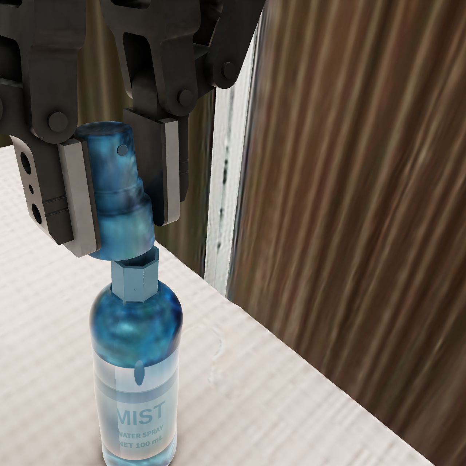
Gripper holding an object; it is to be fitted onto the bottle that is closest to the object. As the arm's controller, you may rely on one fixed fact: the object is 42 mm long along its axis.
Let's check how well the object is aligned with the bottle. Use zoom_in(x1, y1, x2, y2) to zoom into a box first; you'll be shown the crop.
zoom_in(0, 100, 250, 350)
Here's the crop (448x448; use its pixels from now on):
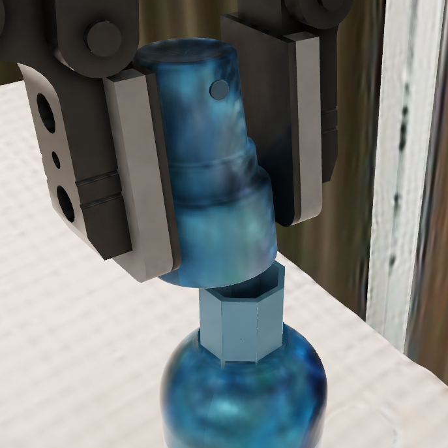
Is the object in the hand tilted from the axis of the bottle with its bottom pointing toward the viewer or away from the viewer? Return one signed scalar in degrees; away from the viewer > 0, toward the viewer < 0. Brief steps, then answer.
Bottom at (213, 257)
30 mm back along its center line: (198, 113)
If it were straight, that would be at (208, 121)
The difference has a component of 9.0 px away from the viewer
At about 2.64 px/mm, that's 9.0 / 2.64 = 3.4 mm
Its rear end leans asin(3.4 / 30) = 7° that way, so its bottom points toward the viewer
Answer: -7
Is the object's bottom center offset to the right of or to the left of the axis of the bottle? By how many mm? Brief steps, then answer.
Bottom at (213, 257), bottle at (242, 274)
Gap along the axis ≈ 11.7 mm
Pushed straight on, it lands at (215, 303)
Its miss has a component of 27.9 px to the left
Scale that way ≈ 4.9 px/mm
Offset = 27.9 / 4.9 = 5.7 mm
Answer: Left, 5.7 mm
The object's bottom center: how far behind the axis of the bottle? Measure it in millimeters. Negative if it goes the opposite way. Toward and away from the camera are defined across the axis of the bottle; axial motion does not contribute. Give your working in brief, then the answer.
Bottom at (213, 257), bottle at (242, 274)
Gap along the axis ≈ 11.7 mm
Pushed straight on, it lands at (215, 303)
Its miss has a component of 27.9 px toward the viewer
Scale that way ≈ 3.01 px/mm
Offset = 27.9 / 3.01 = 9.3 mm
Answer: -9.3
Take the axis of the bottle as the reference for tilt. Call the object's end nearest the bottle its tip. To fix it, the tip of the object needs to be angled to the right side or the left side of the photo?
It needs to be angled to the left side.
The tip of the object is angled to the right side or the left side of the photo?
It is angled to the right side.
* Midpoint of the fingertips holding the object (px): (207, 198)
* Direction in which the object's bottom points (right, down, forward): [-0.03, 0.87, 0.49]
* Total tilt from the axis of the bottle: 7°
